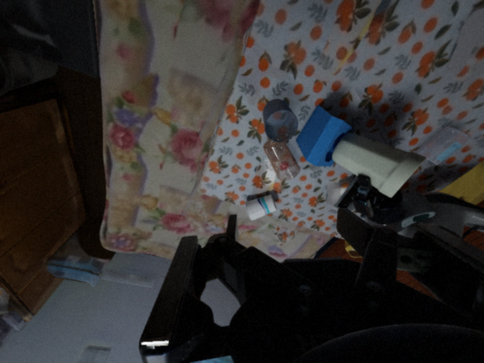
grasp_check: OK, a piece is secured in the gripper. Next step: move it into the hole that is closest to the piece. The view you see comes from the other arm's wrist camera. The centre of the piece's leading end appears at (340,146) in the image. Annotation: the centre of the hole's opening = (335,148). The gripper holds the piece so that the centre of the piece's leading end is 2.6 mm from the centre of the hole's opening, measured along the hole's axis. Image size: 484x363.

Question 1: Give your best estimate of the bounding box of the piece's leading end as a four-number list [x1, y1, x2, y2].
[331, 133, 350, 159]
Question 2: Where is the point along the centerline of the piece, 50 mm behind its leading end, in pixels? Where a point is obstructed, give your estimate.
(362,157)
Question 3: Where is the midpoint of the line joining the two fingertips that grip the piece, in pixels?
(373,157)
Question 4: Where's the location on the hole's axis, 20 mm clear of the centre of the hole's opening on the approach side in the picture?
(344,152)
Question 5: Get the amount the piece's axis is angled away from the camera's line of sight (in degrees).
74 degrees
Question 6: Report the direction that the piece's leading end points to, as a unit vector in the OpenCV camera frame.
[-0.62, -0.55, 0.56]
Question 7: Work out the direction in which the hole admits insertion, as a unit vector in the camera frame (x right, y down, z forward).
[-0.63, -0.54, 0.56]
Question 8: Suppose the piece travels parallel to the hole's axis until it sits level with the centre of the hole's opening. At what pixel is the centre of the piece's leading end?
(339,146)
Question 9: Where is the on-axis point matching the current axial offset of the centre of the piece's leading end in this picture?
(336,148)
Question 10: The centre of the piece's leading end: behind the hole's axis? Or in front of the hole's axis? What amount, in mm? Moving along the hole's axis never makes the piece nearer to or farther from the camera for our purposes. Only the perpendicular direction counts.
Can't tell exactly from this view: somewhere between 6 mm in front and 24 mm behind. I'd look again from closer, or from another side.
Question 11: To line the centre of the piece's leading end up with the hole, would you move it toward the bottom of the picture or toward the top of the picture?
down
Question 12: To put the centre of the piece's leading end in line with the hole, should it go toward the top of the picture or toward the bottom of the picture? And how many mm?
down, 7 mm
